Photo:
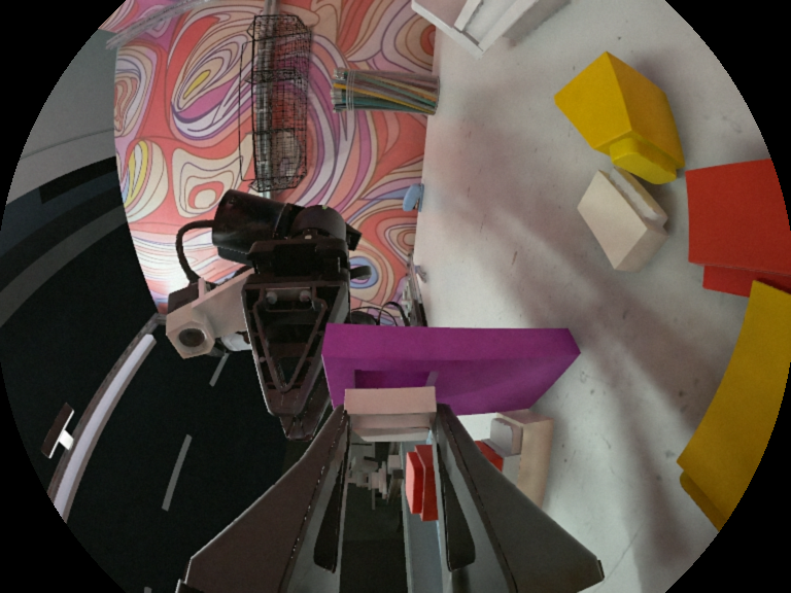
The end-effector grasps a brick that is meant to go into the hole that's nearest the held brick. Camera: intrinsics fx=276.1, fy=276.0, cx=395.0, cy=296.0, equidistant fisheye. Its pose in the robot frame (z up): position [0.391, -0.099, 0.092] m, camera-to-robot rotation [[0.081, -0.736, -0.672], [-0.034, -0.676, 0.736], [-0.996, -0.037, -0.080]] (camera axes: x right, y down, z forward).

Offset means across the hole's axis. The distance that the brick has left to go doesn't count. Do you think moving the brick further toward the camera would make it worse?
Yes
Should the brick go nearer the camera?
No
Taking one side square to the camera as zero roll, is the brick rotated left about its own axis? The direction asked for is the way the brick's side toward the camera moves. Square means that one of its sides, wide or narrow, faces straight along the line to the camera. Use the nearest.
yes
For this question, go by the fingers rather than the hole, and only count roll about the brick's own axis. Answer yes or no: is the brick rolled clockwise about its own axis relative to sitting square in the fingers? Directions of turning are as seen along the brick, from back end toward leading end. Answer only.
no
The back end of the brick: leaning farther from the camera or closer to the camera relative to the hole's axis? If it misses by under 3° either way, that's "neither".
farther
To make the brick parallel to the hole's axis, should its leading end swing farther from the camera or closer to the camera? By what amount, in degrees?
8° farther
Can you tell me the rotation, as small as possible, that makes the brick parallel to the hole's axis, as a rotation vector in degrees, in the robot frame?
[1, 0, 8]
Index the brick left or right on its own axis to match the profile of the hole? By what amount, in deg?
10° right
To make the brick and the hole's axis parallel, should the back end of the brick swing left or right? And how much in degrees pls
1° right
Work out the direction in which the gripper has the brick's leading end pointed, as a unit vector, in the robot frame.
[0.14, 0.99, -0.01]
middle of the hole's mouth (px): [392, 391]
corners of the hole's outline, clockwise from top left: [352, 369], [439, 371], [424, 407], [354, 406]
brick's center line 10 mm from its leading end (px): [393, 425]
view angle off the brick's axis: 72°
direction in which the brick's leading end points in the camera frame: [-0.01, -0.77, 0.64]
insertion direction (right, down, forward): [-0.03, -0.68, 0.74]
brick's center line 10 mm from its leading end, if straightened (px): [393, 424]
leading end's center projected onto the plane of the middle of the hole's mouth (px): [392, 388]
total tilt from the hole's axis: 8°
